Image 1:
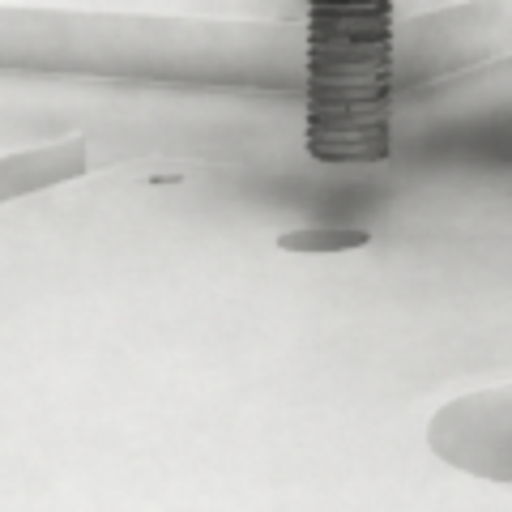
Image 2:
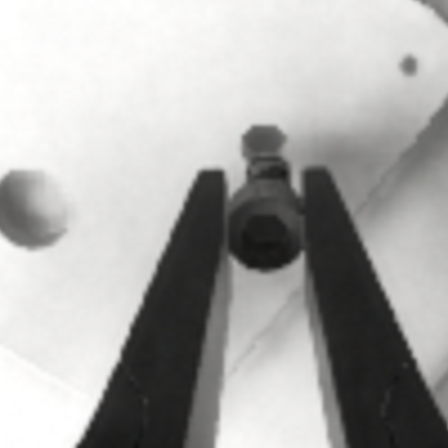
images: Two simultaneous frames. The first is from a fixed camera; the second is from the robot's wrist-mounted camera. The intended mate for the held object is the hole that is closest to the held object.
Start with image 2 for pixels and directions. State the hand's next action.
Tilt the held object's rear end 2° toward the camera, pivoting on its leading end. Shift the held object 2.6 mm toward the camera. Then push it straight in.
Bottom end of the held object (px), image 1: (347, 153)
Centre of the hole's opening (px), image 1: (323, 237)
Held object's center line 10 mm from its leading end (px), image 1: (349, 51)
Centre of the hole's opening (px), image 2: (264, 146)
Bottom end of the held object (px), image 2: (267, 172)
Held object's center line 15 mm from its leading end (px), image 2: (266, 202)
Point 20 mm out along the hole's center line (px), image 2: (265, 179)
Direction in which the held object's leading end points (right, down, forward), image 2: [-0.02, -0.41, 0.91]
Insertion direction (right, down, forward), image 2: [-0.05, -0.37, 0.93]
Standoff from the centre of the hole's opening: 8.1 mm
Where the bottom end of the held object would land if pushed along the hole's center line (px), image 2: (267, 159)
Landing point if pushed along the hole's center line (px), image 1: (349, 234)
